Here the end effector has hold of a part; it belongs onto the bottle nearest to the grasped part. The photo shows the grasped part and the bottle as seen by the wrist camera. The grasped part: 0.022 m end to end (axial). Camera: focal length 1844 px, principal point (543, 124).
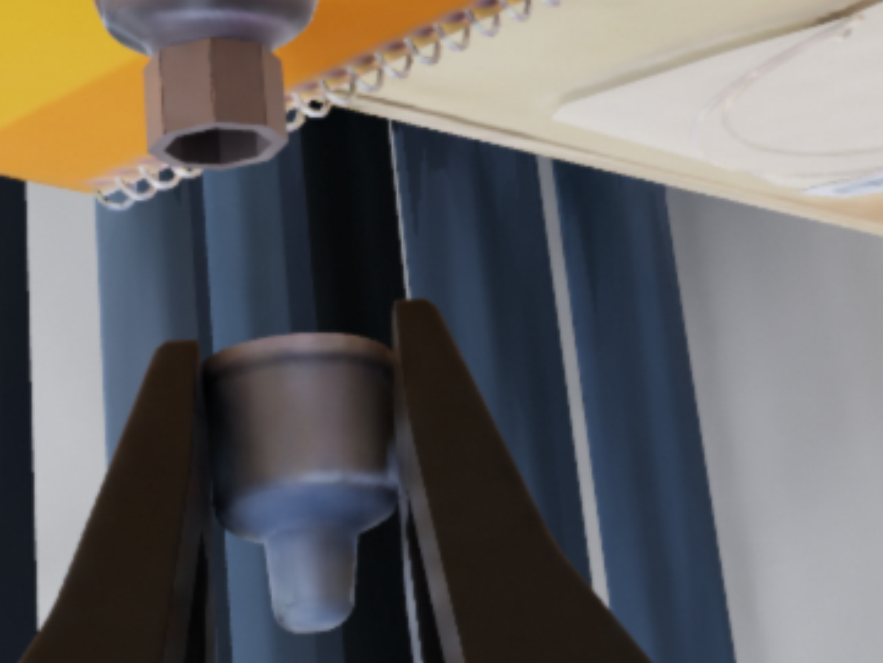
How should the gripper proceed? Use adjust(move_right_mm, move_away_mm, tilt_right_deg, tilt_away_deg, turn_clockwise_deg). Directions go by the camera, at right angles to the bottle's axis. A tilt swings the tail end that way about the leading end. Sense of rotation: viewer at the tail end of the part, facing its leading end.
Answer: adjust(-5.5, 6.6, 1, 7, 0)
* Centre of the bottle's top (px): (218, 147)
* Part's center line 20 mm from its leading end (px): (312, 601)
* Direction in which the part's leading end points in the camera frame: [-0.13, -0.88, 0.46]
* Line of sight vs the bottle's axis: 70 degrees
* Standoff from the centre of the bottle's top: 23.0 mm
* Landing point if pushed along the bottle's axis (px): (276, 117)
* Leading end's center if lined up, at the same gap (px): (234, 391)
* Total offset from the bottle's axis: 8.6 mm
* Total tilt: 7 degrees
